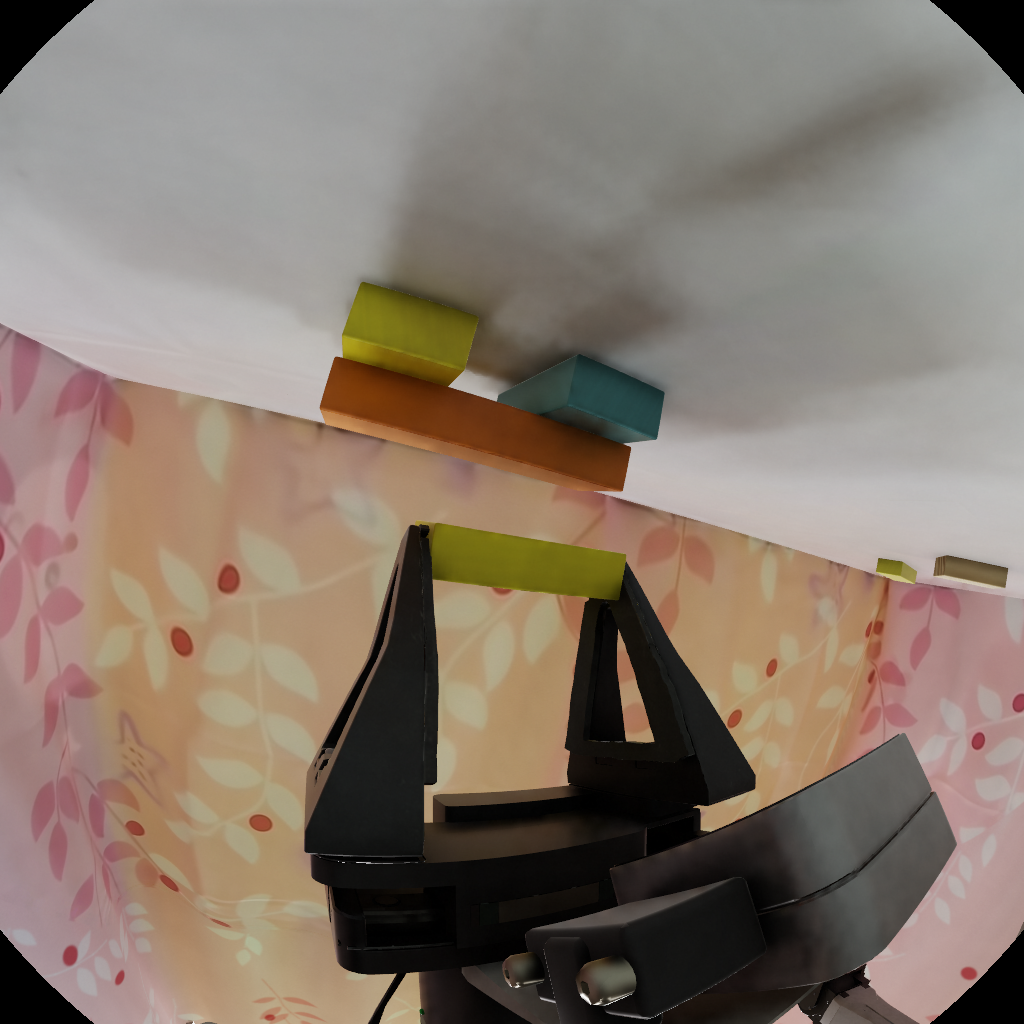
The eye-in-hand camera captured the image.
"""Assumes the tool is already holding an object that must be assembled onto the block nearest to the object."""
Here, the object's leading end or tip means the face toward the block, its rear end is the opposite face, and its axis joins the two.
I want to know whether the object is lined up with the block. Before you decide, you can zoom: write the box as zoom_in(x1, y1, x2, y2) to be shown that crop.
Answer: zoom_in(190, 130, 810, 750)
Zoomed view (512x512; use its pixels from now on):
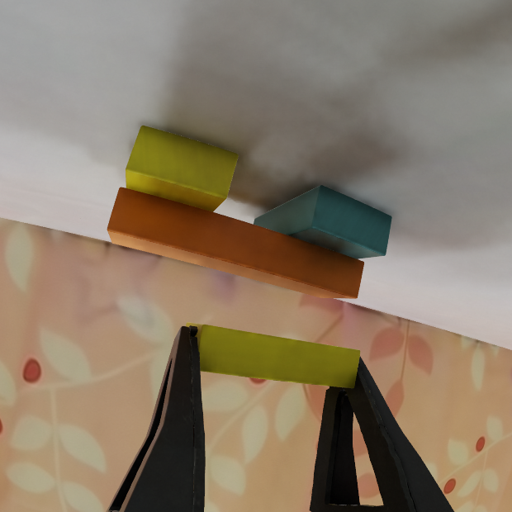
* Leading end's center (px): x=272, y=336
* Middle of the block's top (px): x=232, y=269
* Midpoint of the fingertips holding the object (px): x=273, y=350
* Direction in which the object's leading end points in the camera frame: [0.16, -0.99, 0.06]
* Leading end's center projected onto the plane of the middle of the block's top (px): x=284, y=282

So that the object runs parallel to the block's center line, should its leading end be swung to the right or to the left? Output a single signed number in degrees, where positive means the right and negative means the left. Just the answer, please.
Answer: 3

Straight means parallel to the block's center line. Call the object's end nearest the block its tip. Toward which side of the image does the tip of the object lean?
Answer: Left

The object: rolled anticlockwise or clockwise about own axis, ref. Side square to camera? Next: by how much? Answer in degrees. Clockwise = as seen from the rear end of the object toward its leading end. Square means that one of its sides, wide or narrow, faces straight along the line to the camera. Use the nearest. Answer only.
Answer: 23° clockwise

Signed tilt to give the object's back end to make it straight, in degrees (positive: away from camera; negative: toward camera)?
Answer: +2°

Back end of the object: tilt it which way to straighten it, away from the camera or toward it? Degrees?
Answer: Away from the camera, 2°

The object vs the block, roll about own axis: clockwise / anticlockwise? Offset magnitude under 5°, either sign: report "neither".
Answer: neither

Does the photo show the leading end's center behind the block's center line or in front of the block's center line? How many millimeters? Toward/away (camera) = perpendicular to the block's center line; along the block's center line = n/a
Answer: Can't tell exactly from this view: probably between 2 mm behind and 13 mm behind. A closer look or another angle would help.
